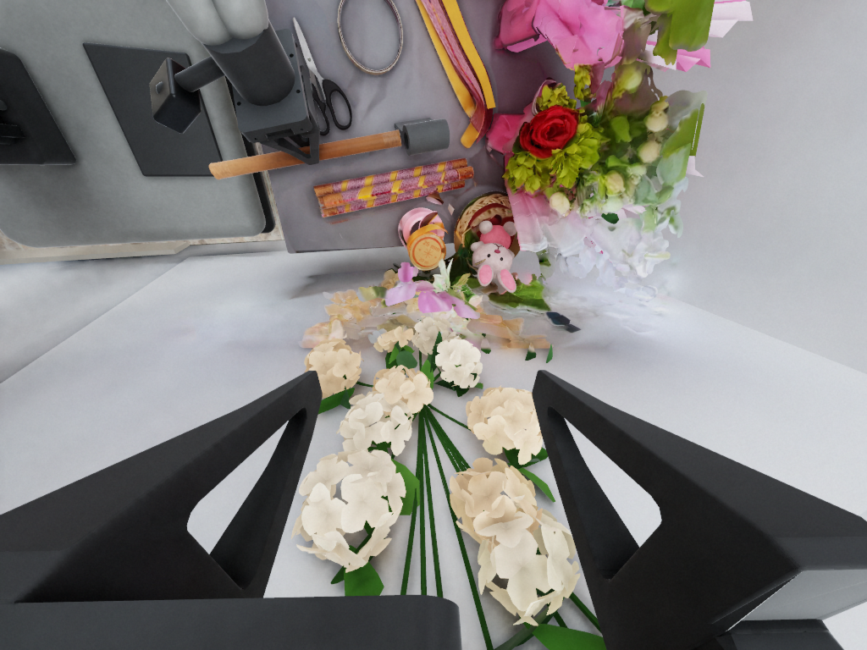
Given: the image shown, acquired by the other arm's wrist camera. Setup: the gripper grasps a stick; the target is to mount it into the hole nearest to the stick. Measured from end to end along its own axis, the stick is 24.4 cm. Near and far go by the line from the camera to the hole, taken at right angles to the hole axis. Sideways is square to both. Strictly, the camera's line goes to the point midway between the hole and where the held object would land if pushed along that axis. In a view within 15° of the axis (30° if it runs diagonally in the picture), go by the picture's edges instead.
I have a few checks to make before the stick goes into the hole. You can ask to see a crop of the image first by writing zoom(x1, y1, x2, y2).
zoom(330, 90, 430, 190)
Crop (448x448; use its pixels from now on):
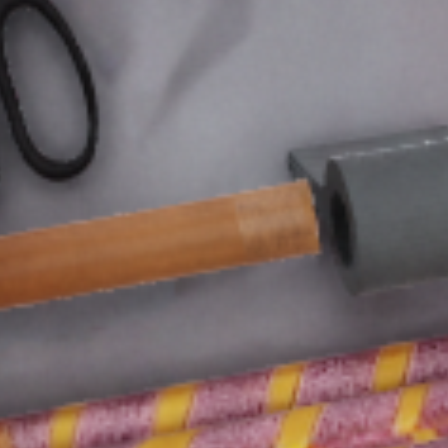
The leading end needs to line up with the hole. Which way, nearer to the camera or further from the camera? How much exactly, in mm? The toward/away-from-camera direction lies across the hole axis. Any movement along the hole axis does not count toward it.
Hard to tell from this view: probably between 4.0 mm nearer and 16.0 mm further. A closer look or another angle would help.
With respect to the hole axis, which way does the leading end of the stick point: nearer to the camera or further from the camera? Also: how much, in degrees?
9° nearer
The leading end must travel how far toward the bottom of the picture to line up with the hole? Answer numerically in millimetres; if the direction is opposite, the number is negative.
4.3
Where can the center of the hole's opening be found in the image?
x=341, y=229
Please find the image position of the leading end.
x=314, y=216
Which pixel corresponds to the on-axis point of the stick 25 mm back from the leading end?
x=232, y=231
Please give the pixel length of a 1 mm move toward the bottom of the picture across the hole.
4.0
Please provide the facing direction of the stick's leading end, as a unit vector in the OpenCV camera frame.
[0.98, -0.22, 0.05]
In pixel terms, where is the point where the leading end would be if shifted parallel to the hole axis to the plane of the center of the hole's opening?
x=342, y=211
